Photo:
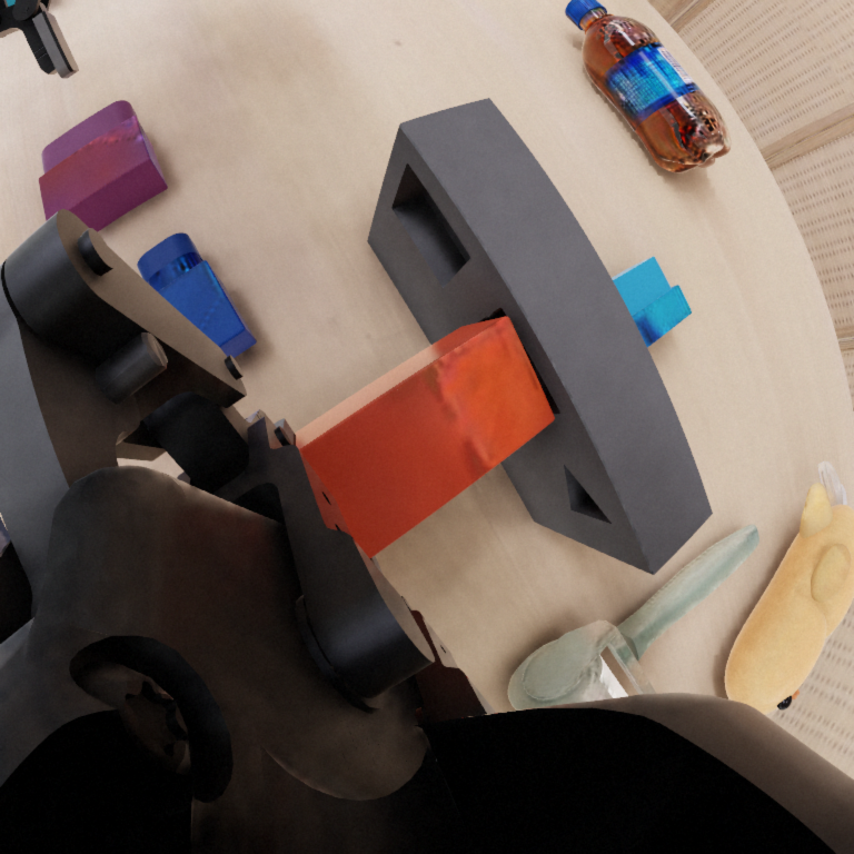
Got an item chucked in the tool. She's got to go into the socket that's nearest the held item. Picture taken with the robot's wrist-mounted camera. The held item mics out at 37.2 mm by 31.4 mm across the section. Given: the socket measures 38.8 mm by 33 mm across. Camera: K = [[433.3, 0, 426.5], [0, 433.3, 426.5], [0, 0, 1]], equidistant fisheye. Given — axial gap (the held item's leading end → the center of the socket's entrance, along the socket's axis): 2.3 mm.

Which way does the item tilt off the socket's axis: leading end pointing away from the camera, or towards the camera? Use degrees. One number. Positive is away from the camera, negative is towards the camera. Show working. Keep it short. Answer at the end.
If it were straight, the item would be seen about 66° from end-on
It's seen about 62° from end-on
Its back end leans 66 - 62 = 4° towards the camera, so its leading end points away from the camera
Answer: 4
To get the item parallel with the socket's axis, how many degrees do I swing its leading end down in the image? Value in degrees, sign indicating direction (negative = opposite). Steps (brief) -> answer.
Leading end at [508, 368]
50 mm back along its center line: [386, 451]
If it were straight, that would be at [383, 448]
The difference has a component of 4.8 px down in the image
At about 3.23 px/mm, that's 4.8 / 3.23 = 1.5 mm
Its back end leans asin(1.5 / 50) = 2° that way, so its leading end points up in the image
Answer: 2
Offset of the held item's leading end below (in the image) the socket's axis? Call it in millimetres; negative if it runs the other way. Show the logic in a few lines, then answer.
Leading end at [508, 368], socket at [510, 367]
Gap along the axis ≈ 2.3 mm
Pushed straight in, it lands at [513, 365]
Its miss has a component of 0.2 px up in the image
Scale that way ≈ 2.91 px/mm
Offset = 0.2 / 2.91 = 0.1 mm
Answer: -0.1
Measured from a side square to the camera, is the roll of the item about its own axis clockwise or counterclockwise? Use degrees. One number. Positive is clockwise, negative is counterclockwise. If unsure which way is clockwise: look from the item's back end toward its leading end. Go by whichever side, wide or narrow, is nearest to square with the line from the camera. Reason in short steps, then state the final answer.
Across its leading end, its midline runs from [483, 320] to [530, 414]
Square to the camera, that would run from [477, 324] to [538, 413]
So it's rolled about 17° clockwise
Answer: 17
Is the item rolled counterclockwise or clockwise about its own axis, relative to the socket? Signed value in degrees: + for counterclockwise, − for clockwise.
-9
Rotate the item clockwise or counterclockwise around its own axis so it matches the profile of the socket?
Counterclockwise
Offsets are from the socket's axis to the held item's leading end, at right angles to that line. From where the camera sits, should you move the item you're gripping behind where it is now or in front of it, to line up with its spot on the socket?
Behind
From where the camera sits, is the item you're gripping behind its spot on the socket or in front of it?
In front
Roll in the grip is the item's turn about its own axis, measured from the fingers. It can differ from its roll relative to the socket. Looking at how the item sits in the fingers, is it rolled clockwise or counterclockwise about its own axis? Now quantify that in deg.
1° counterclockwise
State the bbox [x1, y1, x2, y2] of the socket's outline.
[467, 306, 561, 415]
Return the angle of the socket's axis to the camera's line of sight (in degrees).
66
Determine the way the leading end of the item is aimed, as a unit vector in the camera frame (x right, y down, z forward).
[0.80, -0.55, 0.25]
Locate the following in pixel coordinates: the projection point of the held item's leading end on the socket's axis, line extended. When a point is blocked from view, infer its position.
[505, 370]
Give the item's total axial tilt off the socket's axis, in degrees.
4
